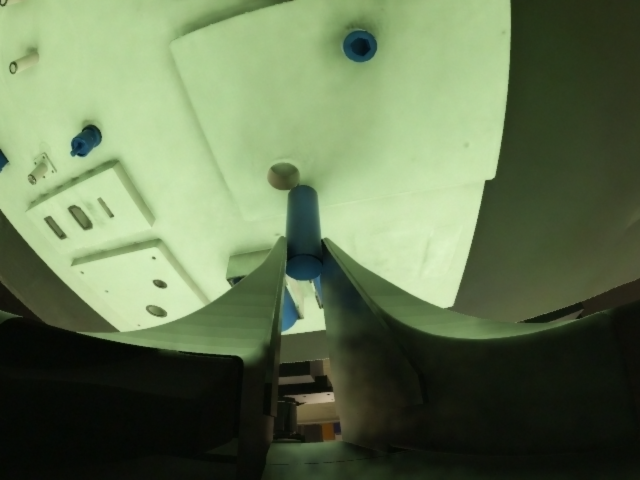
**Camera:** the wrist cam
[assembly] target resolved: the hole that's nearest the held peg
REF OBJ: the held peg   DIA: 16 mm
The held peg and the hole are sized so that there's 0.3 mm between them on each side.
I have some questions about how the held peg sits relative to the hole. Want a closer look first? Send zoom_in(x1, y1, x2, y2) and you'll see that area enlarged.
zoom_in(200, 110, 390, 300)
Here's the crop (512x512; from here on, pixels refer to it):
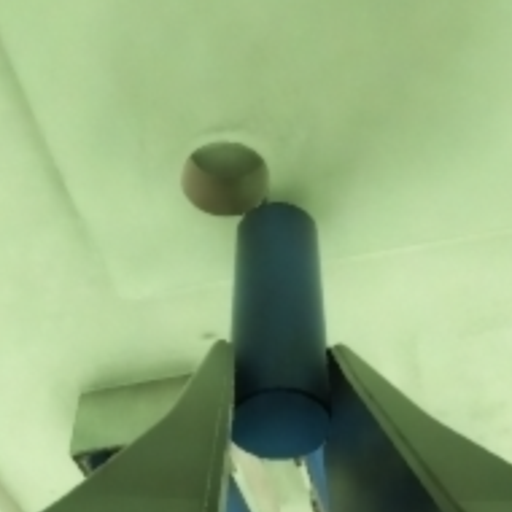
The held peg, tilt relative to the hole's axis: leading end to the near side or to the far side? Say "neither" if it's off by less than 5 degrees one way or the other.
neither
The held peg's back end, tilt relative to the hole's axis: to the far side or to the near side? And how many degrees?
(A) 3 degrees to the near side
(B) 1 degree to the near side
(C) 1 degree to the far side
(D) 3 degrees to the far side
A
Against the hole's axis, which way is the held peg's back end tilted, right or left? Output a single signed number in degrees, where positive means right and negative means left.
0
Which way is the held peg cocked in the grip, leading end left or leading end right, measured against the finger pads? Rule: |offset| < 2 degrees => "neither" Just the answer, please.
neither
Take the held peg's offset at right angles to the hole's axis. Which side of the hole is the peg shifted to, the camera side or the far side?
The far side, 11 mm.
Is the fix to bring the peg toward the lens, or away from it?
Toward the lens, 11 mm.
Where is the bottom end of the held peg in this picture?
(277, 235)
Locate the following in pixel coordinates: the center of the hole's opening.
(225, 180)
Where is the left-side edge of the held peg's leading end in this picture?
(236, 234)
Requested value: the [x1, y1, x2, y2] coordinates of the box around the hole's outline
[180, 141, 269, 216]
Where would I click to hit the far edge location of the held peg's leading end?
(275, 268)
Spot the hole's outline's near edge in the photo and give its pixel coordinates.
(225, 141)
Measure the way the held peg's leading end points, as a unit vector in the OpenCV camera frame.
[-0.05, -0.67, 0.74]
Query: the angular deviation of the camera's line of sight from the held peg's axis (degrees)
34 degrees
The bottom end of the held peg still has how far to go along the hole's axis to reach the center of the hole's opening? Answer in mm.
3 mm
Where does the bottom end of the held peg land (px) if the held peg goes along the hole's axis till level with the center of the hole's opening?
(277, 227)
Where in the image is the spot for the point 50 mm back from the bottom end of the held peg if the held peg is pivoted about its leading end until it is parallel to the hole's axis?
(281, 438)
